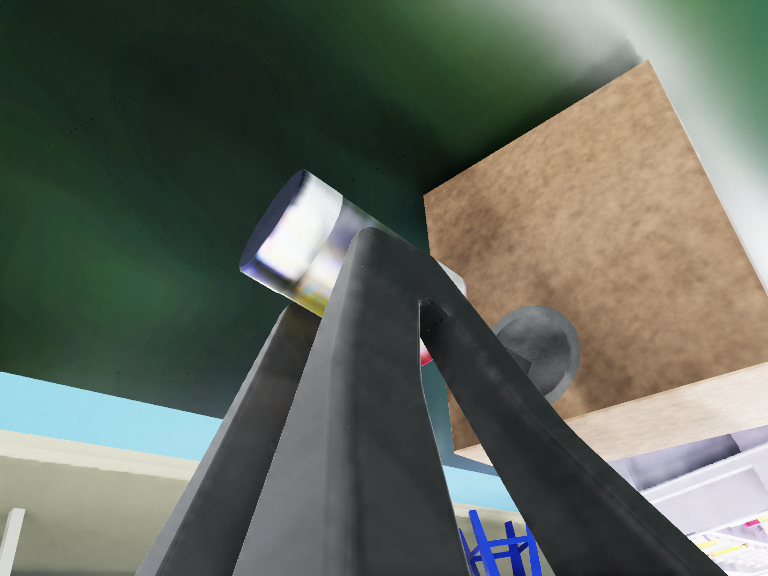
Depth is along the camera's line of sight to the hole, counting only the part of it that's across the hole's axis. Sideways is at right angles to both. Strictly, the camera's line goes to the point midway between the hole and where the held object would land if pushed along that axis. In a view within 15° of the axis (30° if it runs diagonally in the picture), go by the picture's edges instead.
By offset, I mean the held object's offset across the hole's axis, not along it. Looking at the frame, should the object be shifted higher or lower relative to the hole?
Higher
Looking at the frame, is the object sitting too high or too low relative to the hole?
Too low
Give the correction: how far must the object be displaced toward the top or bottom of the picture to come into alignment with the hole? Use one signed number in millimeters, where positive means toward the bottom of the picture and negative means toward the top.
-3 mm
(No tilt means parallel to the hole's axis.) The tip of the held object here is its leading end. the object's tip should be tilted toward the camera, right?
no
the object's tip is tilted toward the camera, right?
yes
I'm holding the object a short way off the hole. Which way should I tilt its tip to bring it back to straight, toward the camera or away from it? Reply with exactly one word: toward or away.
away
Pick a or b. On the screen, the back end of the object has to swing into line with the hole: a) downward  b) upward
a
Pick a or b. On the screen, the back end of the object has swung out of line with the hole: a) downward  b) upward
b
